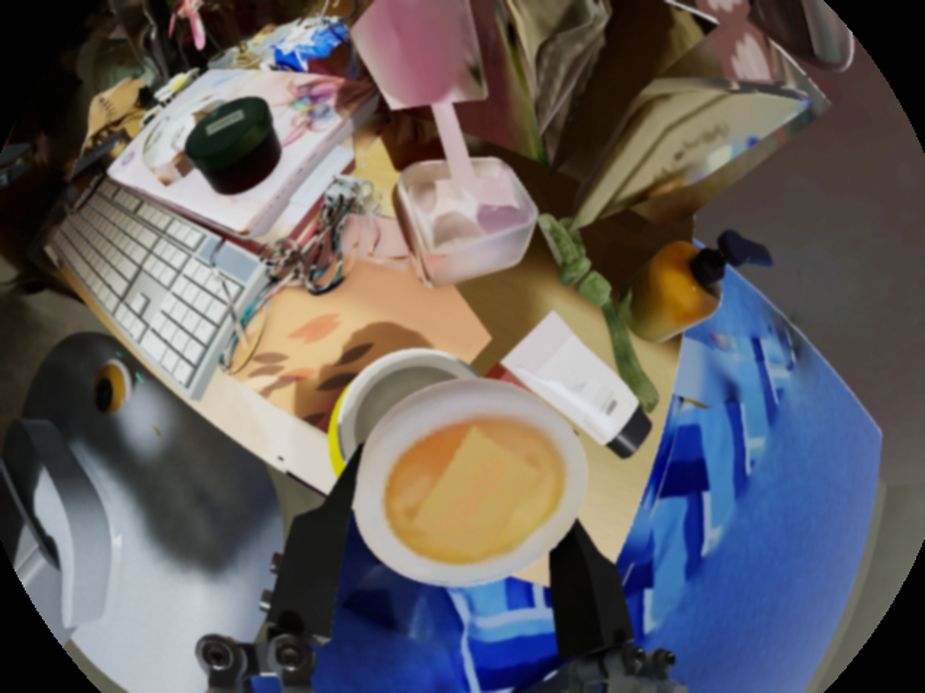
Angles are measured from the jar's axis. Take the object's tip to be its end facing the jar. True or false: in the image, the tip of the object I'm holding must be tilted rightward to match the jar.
True
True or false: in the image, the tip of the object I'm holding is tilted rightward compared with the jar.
False
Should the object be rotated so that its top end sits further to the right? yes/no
no
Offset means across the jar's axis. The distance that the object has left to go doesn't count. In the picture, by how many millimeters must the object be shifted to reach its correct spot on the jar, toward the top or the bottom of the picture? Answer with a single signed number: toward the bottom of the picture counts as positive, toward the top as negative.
-16.9 mm
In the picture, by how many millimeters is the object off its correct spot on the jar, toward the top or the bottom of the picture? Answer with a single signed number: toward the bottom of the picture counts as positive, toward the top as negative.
+16.9 mm
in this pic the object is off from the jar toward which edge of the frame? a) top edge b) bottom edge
b
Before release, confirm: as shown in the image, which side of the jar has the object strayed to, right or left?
Right
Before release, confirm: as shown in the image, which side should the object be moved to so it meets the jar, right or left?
Left
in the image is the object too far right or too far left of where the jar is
too far right
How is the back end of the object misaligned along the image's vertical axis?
Tilted down
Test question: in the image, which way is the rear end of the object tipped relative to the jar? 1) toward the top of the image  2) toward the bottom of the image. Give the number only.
2
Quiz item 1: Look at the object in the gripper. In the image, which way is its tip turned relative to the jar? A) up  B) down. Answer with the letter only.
A
